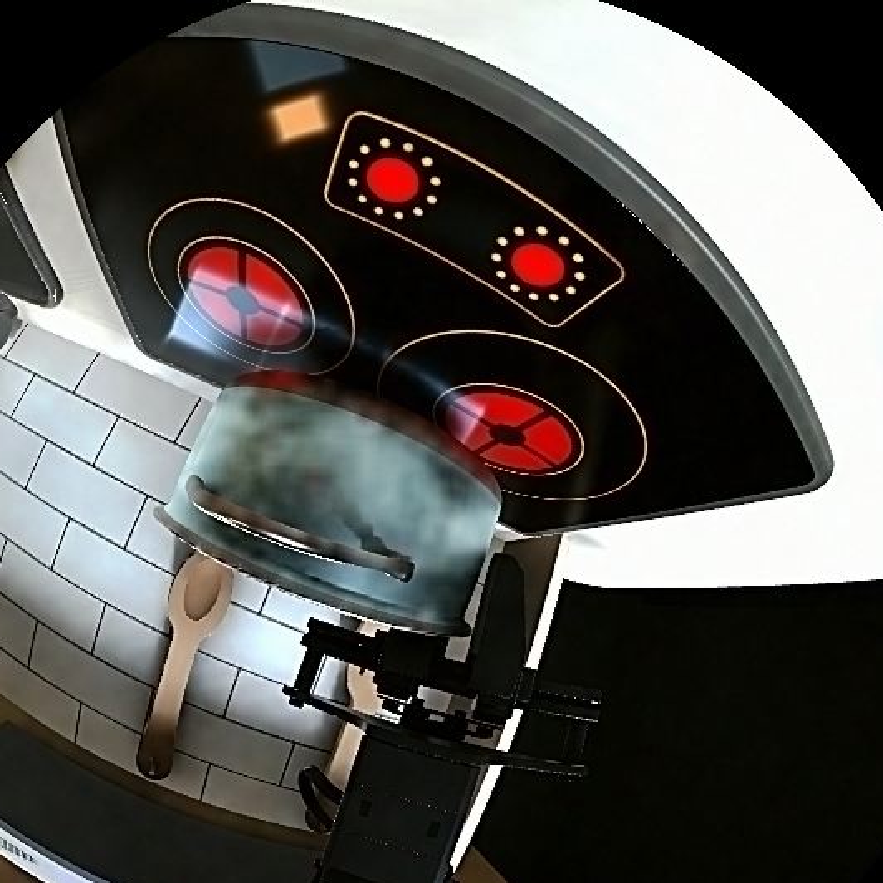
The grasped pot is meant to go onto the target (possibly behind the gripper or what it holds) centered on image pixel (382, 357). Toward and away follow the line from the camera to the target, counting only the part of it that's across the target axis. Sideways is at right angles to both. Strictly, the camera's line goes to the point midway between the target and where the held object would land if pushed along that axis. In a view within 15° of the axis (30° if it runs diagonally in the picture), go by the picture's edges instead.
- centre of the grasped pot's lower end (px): x=366, y=438
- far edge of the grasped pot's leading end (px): x=352, y=458
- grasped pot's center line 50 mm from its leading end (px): x=315, y=563
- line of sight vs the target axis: 55 degrees
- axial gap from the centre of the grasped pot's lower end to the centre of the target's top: 21 mm
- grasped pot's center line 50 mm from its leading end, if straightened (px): x=312, y=562
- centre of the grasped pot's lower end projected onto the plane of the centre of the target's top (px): x=387, y=394
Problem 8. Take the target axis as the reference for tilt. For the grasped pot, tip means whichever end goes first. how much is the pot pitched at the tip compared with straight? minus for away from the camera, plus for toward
+9°
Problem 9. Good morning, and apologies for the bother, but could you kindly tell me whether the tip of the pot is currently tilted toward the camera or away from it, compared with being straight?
Toward
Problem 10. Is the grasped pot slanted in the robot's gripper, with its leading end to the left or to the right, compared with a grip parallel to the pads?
right
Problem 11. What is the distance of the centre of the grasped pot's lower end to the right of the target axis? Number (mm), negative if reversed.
+8
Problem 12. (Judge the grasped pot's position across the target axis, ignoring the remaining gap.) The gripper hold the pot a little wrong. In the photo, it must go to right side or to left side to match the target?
Left side
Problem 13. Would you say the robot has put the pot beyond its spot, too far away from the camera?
Yes
